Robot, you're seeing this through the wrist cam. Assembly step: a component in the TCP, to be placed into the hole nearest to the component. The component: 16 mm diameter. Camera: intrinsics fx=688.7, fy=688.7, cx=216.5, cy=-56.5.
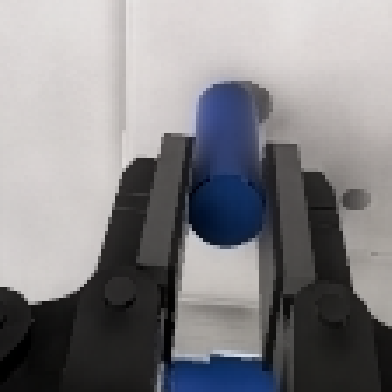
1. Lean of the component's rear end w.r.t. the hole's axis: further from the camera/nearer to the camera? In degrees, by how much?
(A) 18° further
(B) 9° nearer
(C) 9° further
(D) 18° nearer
D

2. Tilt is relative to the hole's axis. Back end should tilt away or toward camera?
away

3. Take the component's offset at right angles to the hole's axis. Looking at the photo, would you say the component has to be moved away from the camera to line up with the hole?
Yes

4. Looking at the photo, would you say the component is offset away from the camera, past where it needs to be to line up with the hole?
No

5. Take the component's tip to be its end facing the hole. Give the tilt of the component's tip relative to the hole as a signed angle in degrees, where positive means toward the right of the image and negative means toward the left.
-2°

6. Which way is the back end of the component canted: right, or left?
It's canted right.

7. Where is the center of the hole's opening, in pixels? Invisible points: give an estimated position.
(241, 105)

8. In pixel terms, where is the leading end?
(226, 109)

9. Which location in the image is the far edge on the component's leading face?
(225, 137)

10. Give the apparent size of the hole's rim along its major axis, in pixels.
62 px

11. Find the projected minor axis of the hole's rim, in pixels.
48 px

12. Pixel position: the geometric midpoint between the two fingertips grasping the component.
(226, 195)

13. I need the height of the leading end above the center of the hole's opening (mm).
6.4 mm

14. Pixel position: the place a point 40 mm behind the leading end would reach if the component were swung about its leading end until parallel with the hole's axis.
(218, 235)

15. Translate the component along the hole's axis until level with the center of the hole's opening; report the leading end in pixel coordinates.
(227, 94)

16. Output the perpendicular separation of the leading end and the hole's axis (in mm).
5.4 mm
